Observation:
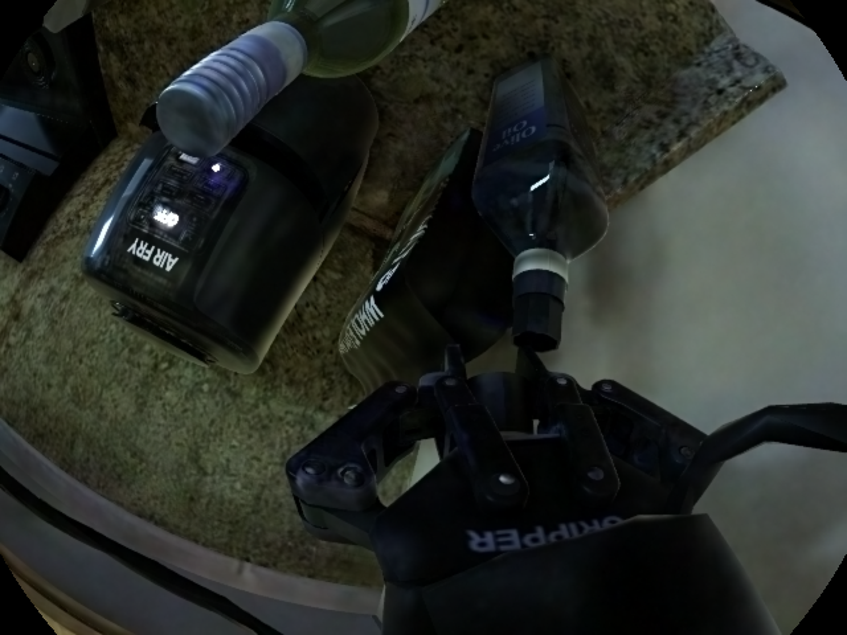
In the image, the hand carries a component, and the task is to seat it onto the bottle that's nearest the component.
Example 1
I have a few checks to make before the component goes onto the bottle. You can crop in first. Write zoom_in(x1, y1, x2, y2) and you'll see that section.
zoom_in(410, 260, 590, 440)
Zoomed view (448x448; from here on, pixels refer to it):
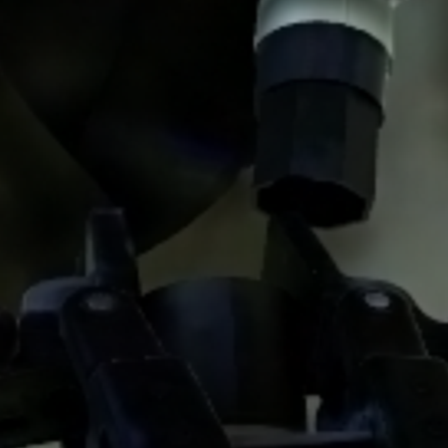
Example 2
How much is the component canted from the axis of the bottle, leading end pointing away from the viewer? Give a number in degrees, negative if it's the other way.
7
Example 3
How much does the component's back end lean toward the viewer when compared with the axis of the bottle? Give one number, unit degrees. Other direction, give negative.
7
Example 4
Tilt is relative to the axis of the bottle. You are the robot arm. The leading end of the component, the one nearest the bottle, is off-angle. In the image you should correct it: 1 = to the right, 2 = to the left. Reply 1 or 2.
1
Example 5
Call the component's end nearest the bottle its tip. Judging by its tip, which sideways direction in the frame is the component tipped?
Left
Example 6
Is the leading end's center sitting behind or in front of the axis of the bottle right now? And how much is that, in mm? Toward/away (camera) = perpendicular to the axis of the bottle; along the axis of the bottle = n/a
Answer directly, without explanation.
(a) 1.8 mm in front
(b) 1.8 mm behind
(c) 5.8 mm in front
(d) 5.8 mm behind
c
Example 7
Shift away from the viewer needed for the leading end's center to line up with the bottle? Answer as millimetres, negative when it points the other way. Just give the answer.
5.8
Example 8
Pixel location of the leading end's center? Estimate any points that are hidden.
(210, 314)
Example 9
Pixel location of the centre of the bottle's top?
(311, 204)
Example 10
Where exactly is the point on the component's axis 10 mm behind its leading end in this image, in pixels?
(213, 364)
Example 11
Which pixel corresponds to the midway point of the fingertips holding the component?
(195, 250)
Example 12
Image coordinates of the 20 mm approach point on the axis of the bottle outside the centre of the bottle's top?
(301, 298)
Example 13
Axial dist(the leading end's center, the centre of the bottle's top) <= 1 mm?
no
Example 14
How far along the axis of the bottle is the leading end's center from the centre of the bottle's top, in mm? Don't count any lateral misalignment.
27.2 mm
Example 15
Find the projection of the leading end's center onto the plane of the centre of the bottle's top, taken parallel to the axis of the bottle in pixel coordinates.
(230, 183)
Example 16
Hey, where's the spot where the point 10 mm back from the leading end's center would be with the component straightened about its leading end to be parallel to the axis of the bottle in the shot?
(201, 365)
